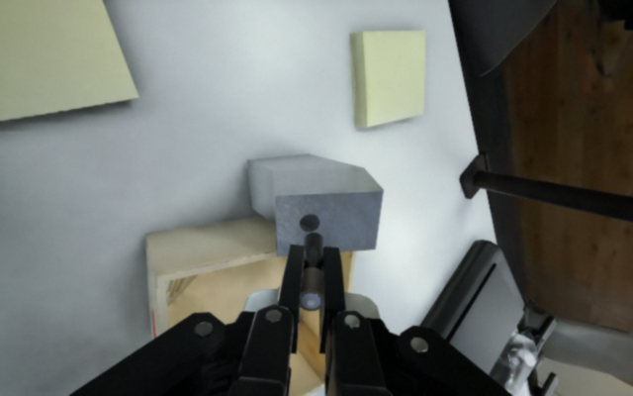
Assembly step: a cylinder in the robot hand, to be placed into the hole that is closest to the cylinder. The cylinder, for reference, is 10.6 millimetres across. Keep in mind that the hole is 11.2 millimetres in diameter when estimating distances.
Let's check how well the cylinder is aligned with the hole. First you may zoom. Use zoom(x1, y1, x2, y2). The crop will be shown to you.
zoom(260, 200, 360, 300)
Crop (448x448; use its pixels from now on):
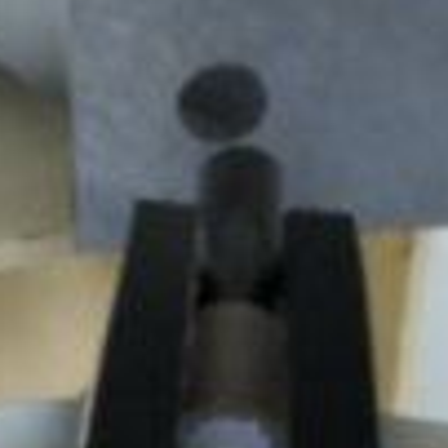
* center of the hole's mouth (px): (222, 104)
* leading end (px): (240, 184)
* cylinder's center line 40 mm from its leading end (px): (229, 424)
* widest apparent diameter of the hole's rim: 92 px
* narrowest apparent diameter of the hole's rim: 78 px
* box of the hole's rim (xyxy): [177, 64, 267, 143]
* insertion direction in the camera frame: [-0.16, -0.43, 0.89]
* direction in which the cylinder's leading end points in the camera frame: [0.02, -0.39, 0.92]
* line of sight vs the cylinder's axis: 31 degrees
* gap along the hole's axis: 13 mm
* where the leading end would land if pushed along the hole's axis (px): (224, 126)
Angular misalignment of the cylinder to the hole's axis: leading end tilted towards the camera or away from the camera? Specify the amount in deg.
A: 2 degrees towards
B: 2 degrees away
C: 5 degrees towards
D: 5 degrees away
D
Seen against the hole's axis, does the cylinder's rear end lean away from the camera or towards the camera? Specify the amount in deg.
towards, 5 degrees
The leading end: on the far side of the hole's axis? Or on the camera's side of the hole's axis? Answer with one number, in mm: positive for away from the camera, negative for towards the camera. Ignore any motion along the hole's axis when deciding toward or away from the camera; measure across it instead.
3
